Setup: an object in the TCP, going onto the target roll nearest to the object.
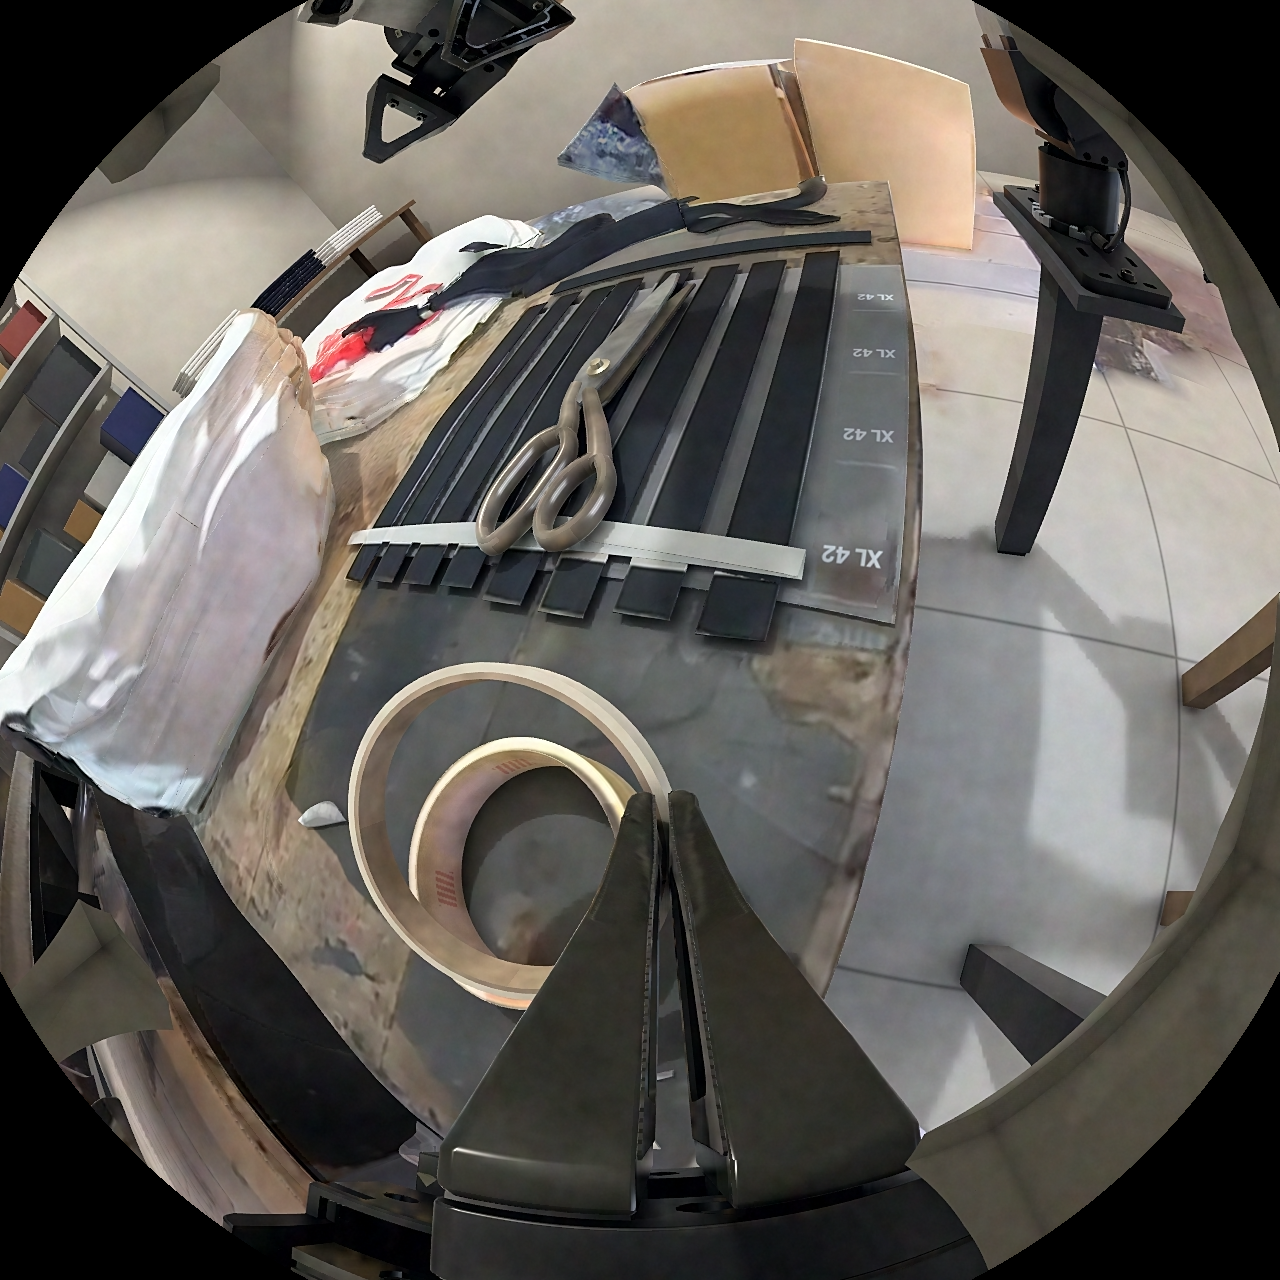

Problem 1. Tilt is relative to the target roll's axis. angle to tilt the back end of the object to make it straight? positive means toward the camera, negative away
-14°

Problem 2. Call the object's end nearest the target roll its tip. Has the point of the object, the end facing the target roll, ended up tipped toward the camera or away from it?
Away from it

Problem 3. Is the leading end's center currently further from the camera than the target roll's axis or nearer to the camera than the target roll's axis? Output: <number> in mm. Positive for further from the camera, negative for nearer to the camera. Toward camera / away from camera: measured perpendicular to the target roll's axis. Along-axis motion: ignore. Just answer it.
-21

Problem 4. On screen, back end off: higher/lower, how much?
Lower, 21°

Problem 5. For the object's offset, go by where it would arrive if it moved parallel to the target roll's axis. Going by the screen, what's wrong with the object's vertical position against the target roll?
It's high

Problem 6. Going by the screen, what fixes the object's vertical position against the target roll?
Bring it lower
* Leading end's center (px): [508, 834]
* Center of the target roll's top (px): [502, 872]
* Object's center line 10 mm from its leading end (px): [492, 845]
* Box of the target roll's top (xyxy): [407, 736, 636, 1008]
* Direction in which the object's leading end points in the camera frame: [0.14, 0.08, 0.99]
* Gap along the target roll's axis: 25 mm
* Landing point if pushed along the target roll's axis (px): [560, 841]
